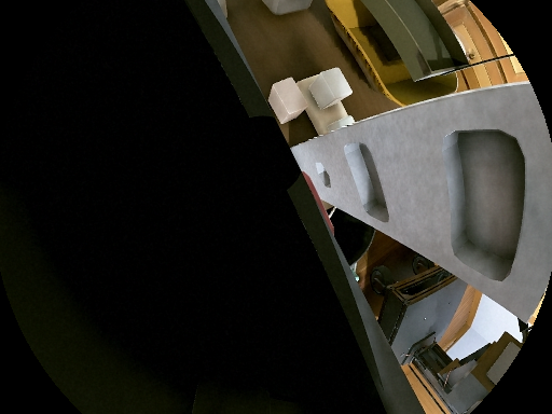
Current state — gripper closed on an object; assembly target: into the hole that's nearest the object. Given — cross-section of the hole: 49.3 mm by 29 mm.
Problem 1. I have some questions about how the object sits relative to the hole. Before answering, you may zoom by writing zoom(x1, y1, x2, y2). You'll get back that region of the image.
zoom(260, 90, 430, 260)
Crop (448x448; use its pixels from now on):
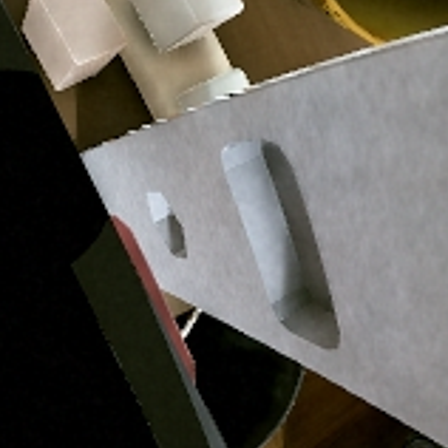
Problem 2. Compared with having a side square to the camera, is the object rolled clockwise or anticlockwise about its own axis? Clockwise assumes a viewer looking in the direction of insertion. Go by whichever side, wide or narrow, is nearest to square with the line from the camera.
clockwise
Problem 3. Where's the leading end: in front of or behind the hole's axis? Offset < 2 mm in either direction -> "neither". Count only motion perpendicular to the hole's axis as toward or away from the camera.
behind
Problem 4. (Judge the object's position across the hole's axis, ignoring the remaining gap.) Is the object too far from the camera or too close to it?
Too far from the camera, by 10.5 mm.
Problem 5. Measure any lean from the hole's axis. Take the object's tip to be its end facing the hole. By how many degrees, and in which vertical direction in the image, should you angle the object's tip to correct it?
2° down
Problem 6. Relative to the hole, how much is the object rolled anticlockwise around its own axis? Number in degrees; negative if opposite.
5
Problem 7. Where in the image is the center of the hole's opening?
(281, 246)
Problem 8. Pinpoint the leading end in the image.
(155, 294)
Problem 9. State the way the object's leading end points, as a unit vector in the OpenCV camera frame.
[0.88, -0.47, 0.01]
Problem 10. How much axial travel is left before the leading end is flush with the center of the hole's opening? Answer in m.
0.0286 m
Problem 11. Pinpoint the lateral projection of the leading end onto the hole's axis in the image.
(173, 303)
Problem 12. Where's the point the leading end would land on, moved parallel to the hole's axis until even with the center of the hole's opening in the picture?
(256, 242)
